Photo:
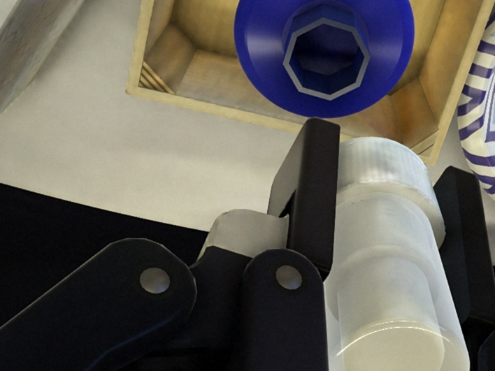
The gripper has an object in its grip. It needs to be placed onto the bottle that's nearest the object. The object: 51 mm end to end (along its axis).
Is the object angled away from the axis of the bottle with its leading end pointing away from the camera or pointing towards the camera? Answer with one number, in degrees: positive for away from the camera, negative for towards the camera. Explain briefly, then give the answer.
Leading end at (366, 195)
30 mm back along its center line: (381, 286)
If it were straight, that would be at (379, 283)
The difference has a component of 2.8 px away from the camera
At about 4.75 px/mm, that's 2.8 / 4.75 = 0.6 mm
Its rear end leans asin(0.6 / 30) = 1° that way, so its leading end points towards the camera
Final answer: -1

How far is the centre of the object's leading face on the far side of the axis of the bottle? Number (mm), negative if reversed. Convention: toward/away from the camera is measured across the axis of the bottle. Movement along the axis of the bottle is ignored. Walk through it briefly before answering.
Leading end at (366, 195), bottle at (326, 60)
Gap along the axis ≈ 39.5 mm
Pushed straight on, it lands at (355, 118)
Its miss has a component of 61.5 px away from the camera
Scale that way ≈ 3.59 px/mm
Offset = 61.5 / 3.59 = 17.1 mm
Final answer: 17.1

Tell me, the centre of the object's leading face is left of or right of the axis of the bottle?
Right

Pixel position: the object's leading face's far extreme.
(372, 249)

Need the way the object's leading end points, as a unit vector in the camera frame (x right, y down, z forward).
[-0.07, -0.40, 0.91]

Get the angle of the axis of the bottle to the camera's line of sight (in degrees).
19 degrees
